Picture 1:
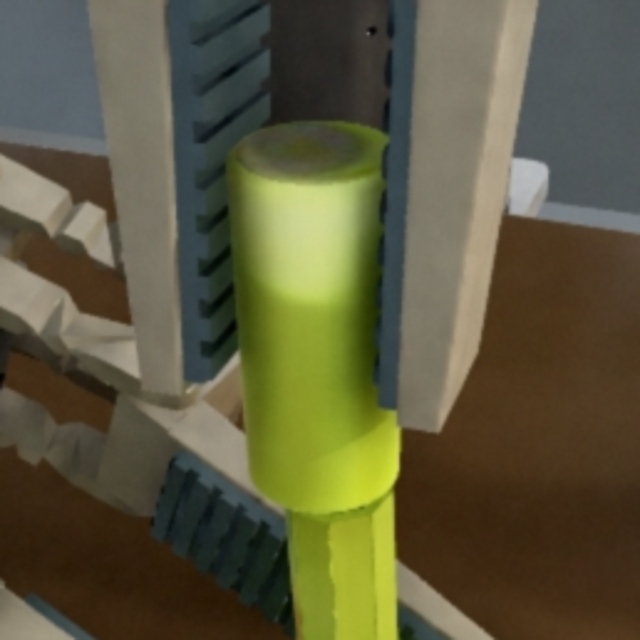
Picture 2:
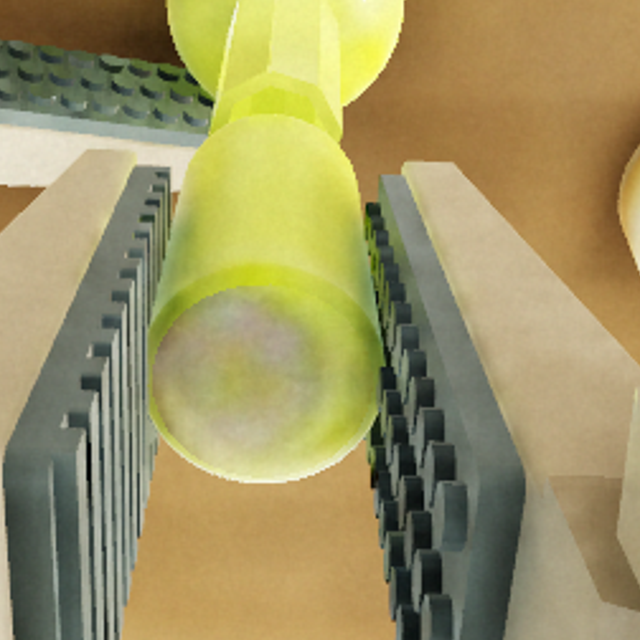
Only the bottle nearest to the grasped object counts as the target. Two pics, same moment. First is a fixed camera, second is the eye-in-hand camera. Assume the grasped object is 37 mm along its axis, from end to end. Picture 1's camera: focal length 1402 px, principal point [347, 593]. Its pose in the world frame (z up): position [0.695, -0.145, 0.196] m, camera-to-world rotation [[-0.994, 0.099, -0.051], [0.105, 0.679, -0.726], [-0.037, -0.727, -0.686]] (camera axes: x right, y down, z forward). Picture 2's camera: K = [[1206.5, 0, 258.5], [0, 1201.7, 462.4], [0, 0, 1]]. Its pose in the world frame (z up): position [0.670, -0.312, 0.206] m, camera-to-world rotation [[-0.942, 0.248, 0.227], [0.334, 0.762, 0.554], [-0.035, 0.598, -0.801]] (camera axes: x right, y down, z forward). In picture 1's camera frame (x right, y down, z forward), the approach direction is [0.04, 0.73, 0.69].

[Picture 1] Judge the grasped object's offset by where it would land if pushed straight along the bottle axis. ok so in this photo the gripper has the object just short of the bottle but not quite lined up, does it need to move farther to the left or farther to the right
farther to the right
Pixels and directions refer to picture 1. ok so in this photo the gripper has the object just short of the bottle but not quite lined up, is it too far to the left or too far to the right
too far to the left
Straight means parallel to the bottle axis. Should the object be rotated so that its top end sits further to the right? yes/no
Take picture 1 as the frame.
no
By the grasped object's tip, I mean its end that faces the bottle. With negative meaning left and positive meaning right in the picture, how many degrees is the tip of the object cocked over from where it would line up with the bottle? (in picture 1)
-1.9°
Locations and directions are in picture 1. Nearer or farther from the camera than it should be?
nearer
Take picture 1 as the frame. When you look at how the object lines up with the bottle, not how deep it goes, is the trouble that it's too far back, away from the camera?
No
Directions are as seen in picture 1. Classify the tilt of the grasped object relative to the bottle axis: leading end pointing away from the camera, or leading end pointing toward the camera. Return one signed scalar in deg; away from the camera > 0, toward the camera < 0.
-3.7
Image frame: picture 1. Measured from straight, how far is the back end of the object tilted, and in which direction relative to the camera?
3.7°, away from the camera
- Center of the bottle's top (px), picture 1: [337, 486]
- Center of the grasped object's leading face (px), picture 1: [323, 472]
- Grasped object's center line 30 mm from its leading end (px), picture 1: [318, 218]
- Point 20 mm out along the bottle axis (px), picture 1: [329, 339]
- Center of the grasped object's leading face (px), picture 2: [269, 198]
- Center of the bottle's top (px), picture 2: [274, 136]
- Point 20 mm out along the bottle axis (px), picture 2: [268, 227]
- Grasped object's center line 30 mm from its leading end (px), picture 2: [263, 342]
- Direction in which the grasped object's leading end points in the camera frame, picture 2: [0.02, -0.54, 0.84]
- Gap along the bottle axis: 5.2 mm
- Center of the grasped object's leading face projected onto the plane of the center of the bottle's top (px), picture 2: [271, 176]
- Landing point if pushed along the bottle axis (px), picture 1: [326, 508]
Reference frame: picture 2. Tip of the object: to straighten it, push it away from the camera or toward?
Toward
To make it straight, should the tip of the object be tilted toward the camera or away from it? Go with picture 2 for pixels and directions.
The tip should be tilted 4.1° toward the camera.
